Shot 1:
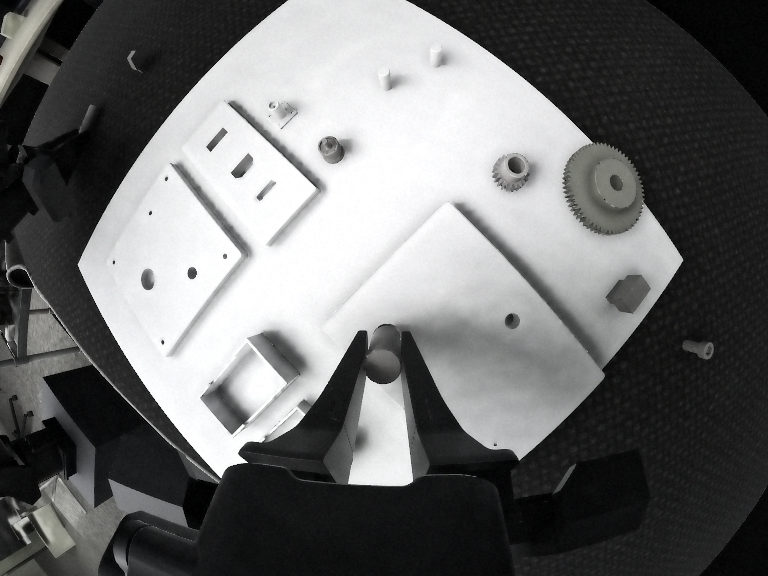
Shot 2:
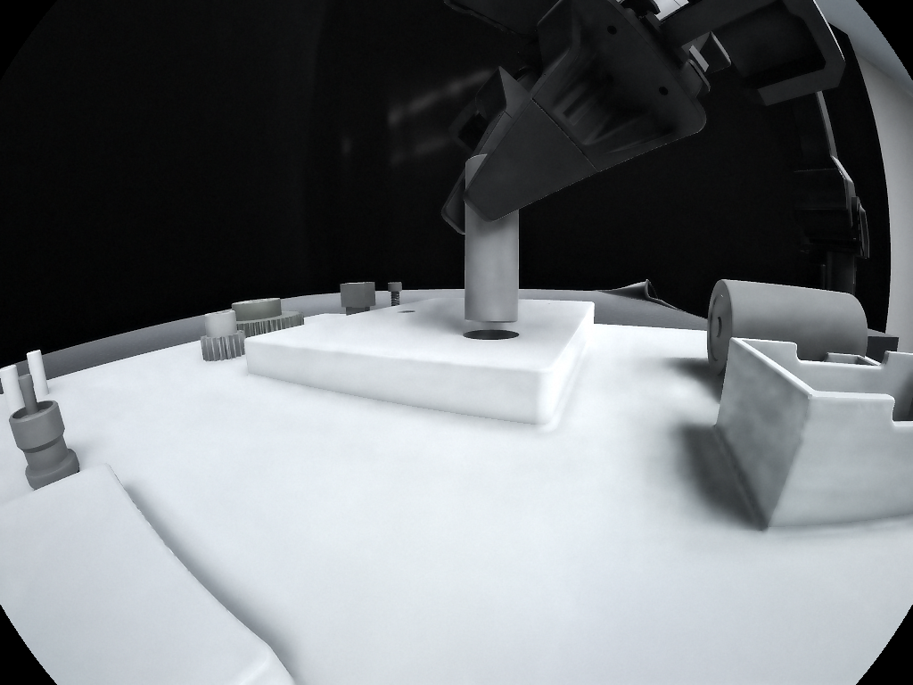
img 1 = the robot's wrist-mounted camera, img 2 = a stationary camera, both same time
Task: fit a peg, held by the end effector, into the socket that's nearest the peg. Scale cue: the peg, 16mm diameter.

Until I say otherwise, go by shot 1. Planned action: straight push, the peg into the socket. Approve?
No. Tilt the peg's rear end 4° left and 4° up in the image, pivoting on its leading end. Then slide it straight in.
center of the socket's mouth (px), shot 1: [387, 338]
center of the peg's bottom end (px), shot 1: [386, 339]
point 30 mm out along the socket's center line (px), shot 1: [381, 348]
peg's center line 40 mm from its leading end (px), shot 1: [383, 360]
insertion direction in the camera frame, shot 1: [0.11, -0.02, 0.99]
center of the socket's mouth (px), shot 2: [490, 334]
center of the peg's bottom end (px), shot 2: [491, 321]
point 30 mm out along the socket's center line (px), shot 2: [489, 233]
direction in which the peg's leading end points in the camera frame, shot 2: [-0.01, 0.99, 0.12]
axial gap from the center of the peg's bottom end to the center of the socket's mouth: 4 mm
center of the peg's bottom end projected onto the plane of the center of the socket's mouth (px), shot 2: [491, 334]
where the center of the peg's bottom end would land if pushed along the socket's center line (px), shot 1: [387, 338]

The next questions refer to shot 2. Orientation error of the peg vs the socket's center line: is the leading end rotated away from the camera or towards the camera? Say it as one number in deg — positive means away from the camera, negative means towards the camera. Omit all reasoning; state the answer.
-5

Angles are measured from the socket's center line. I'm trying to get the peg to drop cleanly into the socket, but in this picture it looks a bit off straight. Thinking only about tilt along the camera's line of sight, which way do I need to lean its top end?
Toward the camera
